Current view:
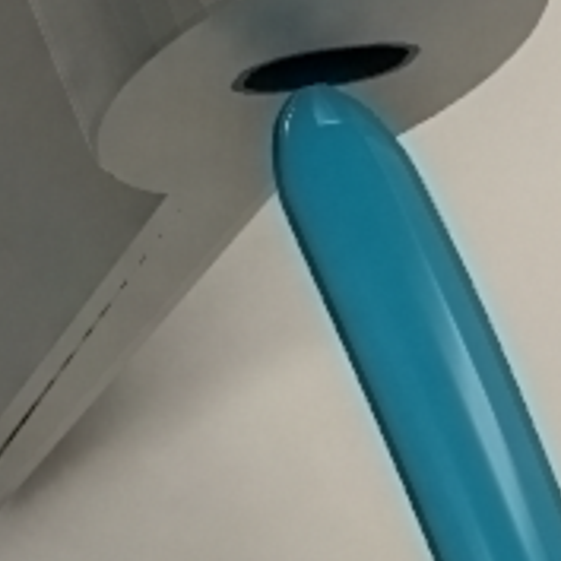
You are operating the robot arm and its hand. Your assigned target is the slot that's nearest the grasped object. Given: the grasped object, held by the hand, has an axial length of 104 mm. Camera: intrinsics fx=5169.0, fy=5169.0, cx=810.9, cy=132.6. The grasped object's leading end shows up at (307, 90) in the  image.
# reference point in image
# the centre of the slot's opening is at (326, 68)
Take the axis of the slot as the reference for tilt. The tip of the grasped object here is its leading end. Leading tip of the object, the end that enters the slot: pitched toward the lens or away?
Toward the lens
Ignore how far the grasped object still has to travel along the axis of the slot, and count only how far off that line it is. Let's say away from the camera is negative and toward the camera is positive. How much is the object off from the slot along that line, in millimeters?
+2.2 mm
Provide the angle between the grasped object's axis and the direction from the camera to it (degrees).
74
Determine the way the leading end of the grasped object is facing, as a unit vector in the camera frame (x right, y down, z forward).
[-0.40, -0.88, 0.23]
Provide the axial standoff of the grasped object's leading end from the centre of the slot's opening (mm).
2.0
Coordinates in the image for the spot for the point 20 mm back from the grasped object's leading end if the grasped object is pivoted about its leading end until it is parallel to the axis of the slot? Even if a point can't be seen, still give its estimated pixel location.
(409, 328)
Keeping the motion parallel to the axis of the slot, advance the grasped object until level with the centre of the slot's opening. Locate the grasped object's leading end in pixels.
(297, 67)
